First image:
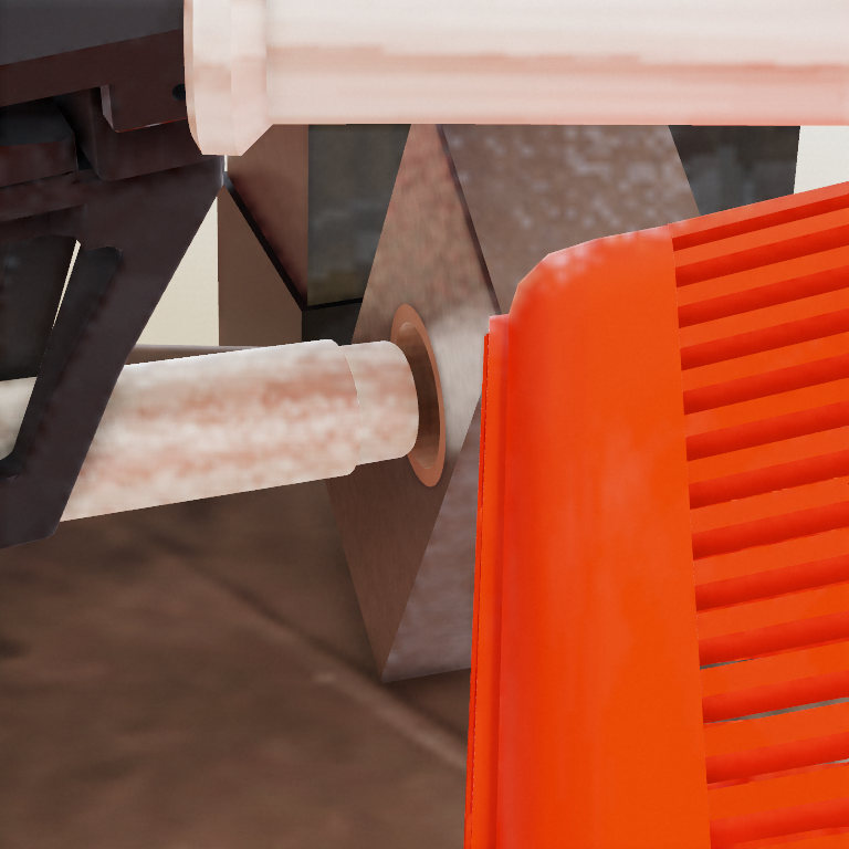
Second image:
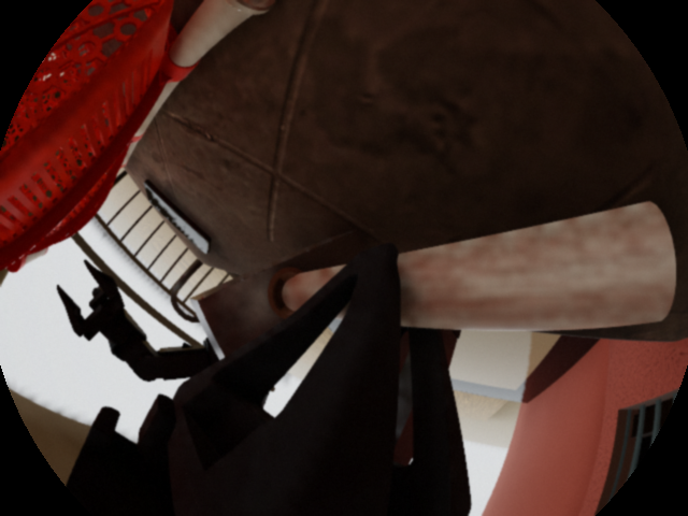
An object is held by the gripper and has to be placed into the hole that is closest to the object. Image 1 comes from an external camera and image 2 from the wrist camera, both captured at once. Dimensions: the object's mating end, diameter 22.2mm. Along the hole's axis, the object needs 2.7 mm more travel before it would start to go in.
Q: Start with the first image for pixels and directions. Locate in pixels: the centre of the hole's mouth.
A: (417, 395)

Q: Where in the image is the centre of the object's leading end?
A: (398, 398)

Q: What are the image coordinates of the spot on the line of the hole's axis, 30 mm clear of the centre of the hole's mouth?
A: (237, 422)

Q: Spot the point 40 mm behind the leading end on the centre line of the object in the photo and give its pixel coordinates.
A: (162, 432)

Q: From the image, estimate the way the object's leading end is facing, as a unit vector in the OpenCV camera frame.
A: [0.93, -0.14, 0.34]

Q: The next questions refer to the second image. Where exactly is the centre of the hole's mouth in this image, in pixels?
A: (291, 293)

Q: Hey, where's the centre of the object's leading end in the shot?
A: (296, 293)

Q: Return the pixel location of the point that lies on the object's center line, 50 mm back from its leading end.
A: (355, 292)

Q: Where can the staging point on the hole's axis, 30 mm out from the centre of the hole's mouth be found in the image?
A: (324, 293)

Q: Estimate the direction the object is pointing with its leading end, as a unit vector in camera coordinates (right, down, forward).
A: [-0.61, 0.13, 0.78]

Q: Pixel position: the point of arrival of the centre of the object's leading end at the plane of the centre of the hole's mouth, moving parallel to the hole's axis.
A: (294, 293)

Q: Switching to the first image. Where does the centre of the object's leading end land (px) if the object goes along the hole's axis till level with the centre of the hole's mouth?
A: (414, 395)

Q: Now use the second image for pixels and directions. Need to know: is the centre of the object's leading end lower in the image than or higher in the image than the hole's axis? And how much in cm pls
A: lower, 0.02 cm

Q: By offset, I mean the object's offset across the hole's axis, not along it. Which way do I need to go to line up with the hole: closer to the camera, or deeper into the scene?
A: Closer to the camera.

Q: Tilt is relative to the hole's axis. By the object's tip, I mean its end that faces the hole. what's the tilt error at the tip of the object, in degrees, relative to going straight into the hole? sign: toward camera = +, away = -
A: -4°

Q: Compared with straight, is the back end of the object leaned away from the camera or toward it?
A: Toward the camera

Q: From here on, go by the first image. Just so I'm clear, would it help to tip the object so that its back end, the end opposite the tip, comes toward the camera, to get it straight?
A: No
